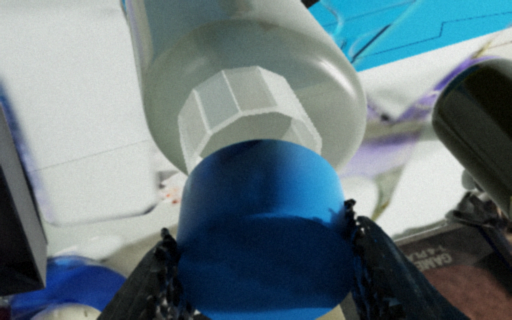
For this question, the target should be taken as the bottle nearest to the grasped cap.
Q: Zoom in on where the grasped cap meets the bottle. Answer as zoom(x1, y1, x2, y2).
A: zoom(150, 50, 410, 310)
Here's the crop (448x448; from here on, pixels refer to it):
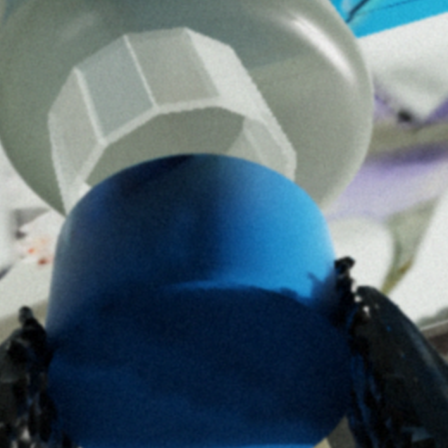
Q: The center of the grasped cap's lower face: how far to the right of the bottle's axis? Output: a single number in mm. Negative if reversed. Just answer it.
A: -2.4
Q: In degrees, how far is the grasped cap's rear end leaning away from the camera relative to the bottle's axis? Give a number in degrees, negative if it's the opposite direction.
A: -7
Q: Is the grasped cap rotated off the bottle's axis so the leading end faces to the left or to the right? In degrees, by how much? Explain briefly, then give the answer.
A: Leading end at (194, 266)
20 mm back along its center line: (200, 382)
If it were straight, that would be at (239, 383)
The difference has a component of 35.5 px to the left
At about 8.4 px/mm, that's 35.5 / 8.4 = 4.2 mm
Its rear end leans asin(4.2 / 20) = 12° that way, so its leading end points to the right
Answer: 12° right
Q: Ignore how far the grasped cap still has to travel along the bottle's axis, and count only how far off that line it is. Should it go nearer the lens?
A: Yes
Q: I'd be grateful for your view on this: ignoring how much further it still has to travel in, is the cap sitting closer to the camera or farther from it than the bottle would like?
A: farther
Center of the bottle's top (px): (185, 196)
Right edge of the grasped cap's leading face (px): (331, 233)
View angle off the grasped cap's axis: 43°
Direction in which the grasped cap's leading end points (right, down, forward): [-0.03, -0.61, 0.79]
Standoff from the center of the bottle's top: 6.0 mm
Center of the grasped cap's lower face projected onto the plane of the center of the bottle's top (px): (182, 237)
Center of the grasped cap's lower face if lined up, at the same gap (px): (197, 226)
